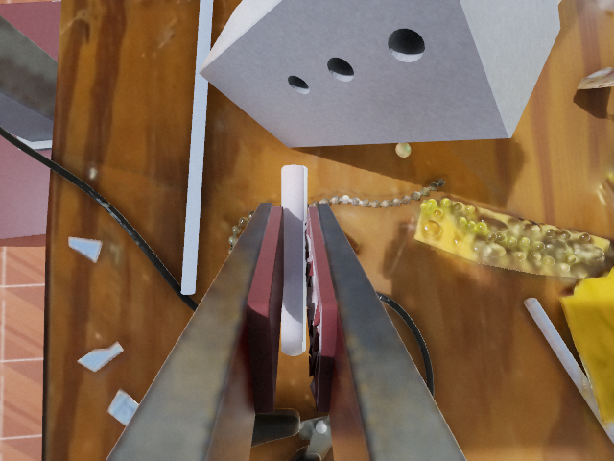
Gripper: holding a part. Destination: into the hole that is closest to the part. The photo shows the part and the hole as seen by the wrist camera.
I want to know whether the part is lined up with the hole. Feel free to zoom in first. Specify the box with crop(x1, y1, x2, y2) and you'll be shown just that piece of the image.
crop(130, 0, 480, 350)
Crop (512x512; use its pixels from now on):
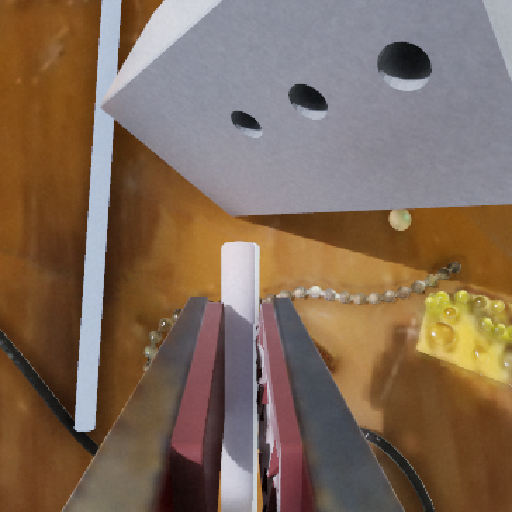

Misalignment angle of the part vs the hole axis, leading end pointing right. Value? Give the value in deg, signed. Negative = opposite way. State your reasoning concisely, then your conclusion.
Leading end at [240, 244]
50 mm back along its center line: [239, 496]
If it were straight, that would be at [114, 482]
The difference has a component of 120.0 px right
At about 5.17 px/mm, that's 120.0 / 5.17 = 23.2 mm
Its rear end leans asin(23.2 / 50) = 28° that way, so its leading end points left
So: -28

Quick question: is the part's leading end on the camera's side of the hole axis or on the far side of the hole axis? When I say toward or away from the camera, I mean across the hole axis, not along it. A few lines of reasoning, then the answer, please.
Leading end at [240, 244], hole at [308, 102]
Gap along the axis ≈ 35.1 mm
Pushed straight in, it lands at [320, 93]
Its miss has a component of 14.5 px towards the camera
Scale that way ≈ 3.29 px/mm
Offset = 14.5 / 3.29 = 4.4 mm
So: Camera's side

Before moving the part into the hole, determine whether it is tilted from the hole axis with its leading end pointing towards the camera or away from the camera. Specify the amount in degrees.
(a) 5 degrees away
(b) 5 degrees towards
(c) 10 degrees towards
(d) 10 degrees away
b

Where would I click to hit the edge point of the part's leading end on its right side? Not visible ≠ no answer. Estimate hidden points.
[259, 245]

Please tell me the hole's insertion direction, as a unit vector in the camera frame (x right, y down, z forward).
[0.45, -0.89, 0.09]
